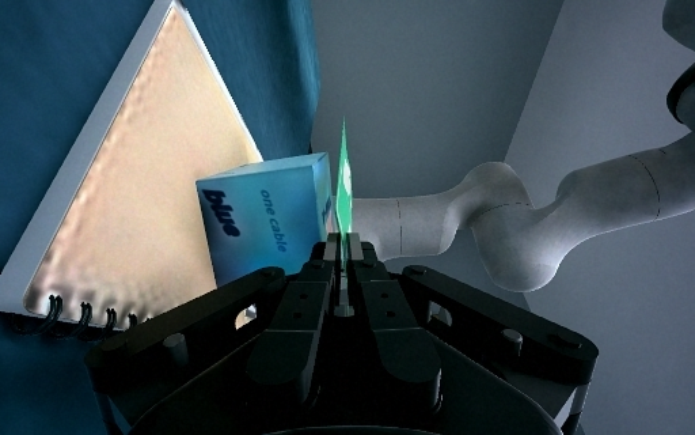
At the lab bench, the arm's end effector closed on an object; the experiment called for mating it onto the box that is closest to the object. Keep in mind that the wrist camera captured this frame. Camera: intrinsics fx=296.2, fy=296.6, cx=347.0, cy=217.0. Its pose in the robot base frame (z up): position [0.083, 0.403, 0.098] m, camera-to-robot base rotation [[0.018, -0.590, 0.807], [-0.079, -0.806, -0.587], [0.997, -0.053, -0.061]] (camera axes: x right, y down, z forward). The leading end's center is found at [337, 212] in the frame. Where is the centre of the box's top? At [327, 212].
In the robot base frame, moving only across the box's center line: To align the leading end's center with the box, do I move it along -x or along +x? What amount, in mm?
0 mm
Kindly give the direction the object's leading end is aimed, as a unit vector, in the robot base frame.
[0.02, 0.02, -1.00]
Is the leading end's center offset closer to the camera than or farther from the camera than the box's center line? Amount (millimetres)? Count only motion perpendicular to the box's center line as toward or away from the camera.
Hard to tell from this view: somewhere between 14 mm closer and 15 mm farther. A closer look or another angle would help.
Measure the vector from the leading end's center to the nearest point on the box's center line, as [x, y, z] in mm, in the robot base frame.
[0.1, 0.5, 0.0]
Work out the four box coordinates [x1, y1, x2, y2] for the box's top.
[313, 151, 336, 291]
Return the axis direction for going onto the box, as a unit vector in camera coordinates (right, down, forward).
[-1.00, 0.05, 0.06]
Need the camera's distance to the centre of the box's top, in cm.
19.8 cm
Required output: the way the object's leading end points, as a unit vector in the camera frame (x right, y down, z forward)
[-1.00, 0.03, 0.06]
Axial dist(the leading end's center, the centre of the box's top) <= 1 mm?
no
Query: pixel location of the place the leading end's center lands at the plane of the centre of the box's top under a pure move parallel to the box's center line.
[327, 213]
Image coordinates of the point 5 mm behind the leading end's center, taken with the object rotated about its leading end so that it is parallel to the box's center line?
[345, 212]
